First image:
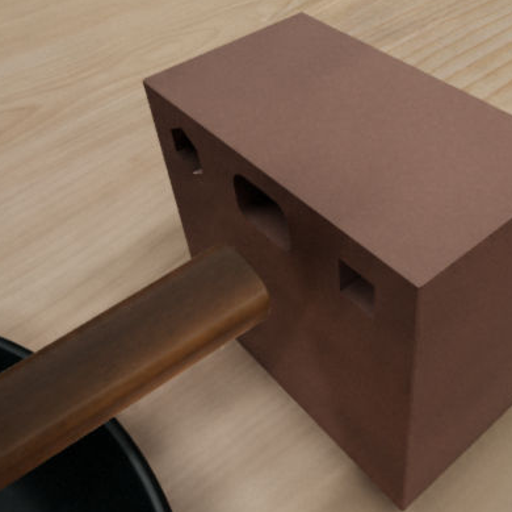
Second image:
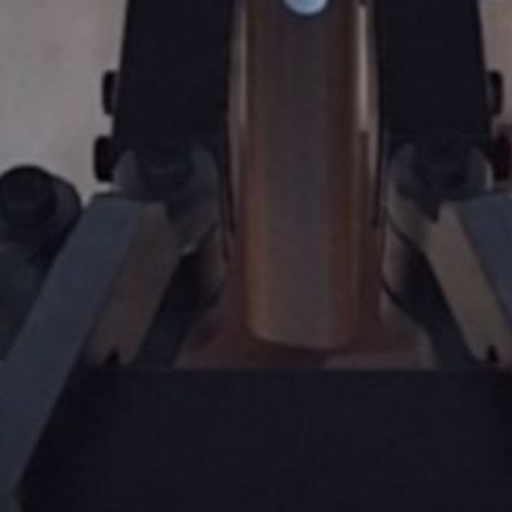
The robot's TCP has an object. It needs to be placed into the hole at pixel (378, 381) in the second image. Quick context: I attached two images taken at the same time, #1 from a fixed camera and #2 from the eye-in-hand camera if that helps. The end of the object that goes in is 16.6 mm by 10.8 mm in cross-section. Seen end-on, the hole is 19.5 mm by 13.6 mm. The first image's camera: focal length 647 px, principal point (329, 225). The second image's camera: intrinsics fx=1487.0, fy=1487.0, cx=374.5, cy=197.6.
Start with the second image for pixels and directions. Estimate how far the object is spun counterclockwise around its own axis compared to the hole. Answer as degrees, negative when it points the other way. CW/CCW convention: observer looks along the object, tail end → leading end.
-17
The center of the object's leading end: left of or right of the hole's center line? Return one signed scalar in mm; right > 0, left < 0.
-12.2
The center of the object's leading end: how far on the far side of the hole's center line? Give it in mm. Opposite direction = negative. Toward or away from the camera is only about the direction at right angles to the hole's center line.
0.0
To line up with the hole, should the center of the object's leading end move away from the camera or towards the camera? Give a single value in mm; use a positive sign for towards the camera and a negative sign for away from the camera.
0.0
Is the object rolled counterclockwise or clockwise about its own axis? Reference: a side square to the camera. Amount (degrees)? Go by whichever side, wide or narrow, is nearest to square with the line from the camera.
Clockwise, 13°
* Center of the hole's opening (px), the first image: (261, 211)
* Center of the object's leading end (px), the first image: (250, 275)
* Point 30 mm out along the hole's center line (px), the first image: (135, 285)
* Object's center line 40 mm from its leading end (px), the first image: (56, 397)
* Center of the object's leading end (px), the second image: (303, 327)
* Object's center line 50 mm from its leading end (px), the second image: (303, 59)
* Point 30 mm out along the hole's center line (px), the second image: (384, 239)
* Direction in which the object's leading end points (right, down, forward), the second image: [-0.03, 0.79, 0.61]
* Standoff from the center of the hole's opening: 11.9 mm
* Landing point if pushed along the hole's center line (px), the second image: (303, 381)
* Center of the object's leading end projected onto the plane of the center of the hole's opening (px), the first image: (297, 245)
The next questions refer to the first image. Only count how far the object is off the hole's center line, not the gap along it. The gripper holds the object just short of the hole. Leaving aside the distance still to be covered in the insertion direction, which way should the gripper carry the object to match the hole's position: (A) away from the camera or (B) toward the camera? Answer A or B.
A
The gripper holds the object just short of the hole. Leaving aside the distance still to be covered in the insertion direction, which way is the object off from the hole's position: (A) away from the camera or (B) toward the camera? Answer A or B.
B
